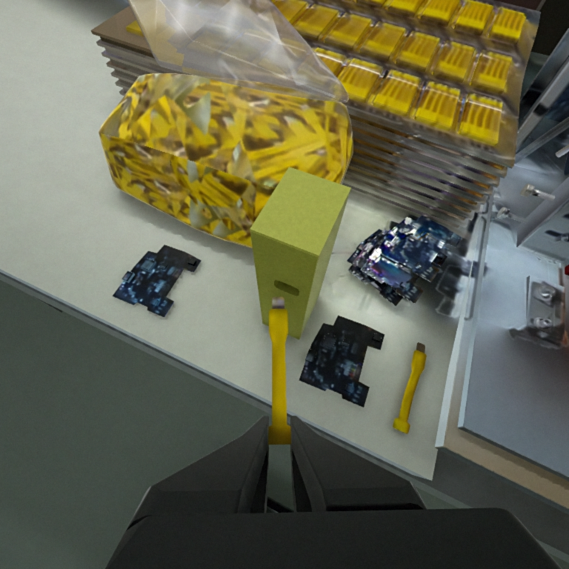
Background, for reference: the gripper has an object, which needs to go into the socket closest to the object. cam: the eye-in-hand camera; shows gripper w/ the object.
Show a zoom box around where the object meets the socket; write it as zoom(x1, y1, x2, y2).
zoom(220, 230, 350, 360)
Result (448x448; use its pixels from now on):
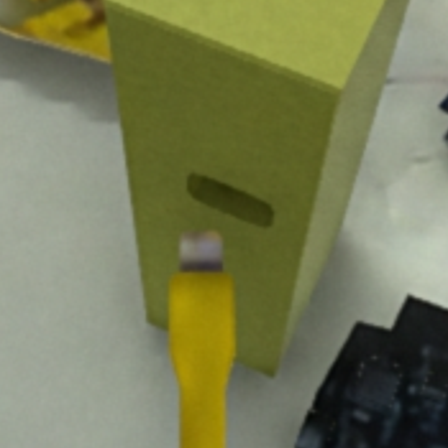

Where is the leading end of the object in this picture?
(200, 233)

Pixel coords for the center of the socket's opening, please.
(229, 200)

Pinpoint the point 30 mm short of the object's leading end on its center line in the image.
(202, 432)

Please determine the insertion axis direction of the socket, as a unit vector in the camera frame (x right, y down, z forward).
[0.41, -0.81, 0.42]

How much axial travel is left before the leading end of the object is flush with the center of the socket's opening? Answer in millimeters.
10.1 mm

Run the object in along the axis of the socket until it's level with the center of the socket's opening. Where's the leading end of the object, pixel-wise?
(228, 179)

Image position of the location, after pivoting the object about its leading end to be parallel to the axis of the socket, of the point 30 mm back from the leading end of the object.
(109, 412)

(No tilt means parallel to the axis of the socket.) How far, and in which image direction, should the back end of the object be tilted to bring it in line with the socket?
25° to the left

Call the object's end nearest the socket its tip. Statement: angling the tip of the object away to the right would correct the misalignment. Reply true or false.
true

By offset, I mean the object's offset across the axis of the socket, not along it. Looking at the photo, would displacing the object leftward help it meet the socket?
No

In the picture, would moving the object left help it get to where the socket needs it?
No

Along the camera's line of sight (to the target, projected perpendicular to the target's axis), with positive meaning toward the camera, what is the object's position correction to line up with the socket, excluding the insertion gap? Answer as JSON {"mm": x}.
{"mm": -7.1}

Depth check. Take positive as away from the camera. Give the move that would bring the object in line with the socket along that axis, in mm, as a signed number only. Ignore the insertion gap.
+7.1
